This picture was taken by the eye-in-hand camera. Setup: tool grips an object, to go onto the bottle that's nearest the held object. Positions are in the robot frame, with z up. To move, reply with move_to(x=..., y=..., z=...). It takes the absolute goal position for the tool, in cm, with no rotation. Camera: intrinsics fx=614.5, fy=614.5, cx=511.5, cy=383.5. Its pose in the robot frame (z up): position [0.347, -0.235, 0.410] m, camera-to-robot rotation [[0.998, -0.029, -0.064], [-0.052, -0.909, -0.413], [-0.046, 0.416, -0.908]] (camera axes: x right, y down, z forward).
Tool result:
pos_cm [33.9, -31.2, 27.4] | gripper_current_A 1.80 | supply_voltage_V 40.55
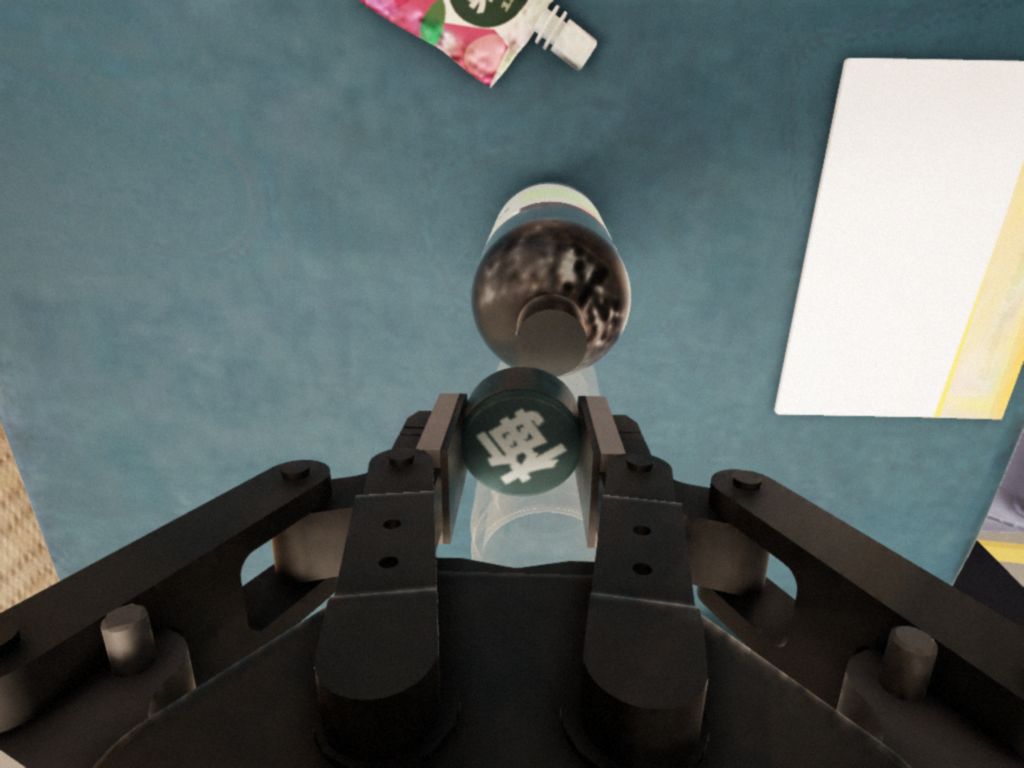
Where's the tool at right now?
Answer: [33.9, -31.2, 27.4]

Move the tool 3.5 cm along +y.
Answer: move_to(x=33.9, y=-27.7, z=27.4)

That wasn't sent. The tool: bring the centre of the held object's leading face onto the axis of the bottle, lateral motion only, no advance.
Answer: move_to(x=34.7, y=-31.1, z=27.4)

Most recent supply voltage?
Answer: 40.55 V
